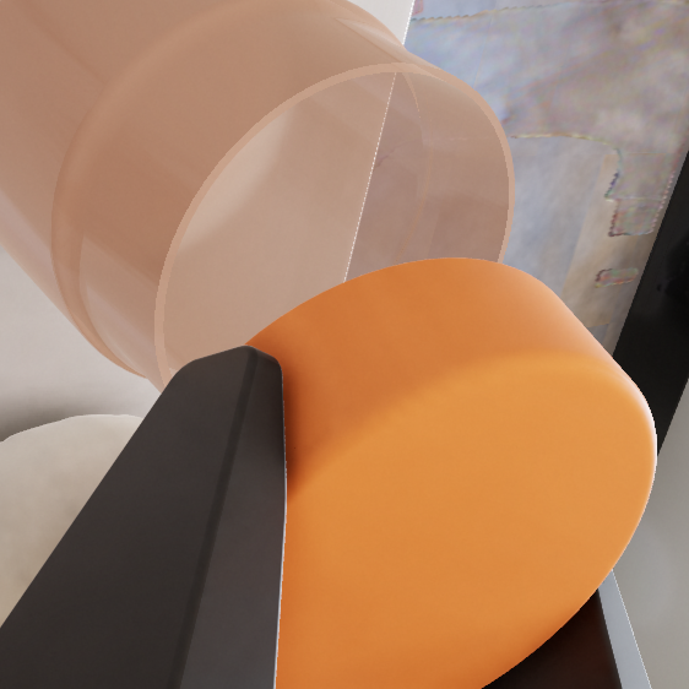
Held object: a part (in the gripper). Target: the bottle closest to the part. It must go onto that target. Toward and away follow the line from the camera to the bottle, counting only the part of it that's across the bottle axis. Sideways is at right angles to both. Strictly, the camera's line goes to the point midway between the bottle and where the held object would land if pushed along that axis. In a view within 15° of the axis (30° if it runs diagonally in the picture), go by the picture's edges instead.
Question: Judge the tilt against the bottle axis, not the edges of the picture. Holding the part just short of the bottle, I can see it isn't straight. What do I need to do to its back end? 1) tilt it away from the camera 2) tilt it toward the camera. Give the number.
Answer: 1
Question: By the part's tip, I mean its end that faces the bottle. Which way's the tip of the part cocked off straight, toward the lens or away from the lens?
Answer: Away
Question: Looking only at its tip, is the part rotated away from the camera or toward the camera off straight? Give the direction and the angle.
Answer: Away from the camera, 4°
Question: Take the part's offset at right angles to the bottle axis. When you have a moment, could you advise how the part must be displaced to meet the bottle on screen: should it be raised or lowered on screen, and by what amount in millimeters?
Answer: Raised, 14.3 mm
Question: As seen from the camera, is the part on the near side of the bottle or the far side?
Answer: far
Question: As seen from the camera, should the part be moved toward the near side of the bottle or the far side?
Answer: near
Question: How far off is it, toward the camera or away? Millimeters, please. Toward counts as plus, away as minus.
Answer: -17.3 mm
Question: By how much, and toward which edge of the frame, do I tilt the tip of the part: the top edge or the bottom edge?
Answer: 11° toward the bottom edge
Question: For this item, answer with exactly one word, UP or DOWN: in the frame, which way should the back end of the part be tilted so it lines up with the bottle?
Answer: UP
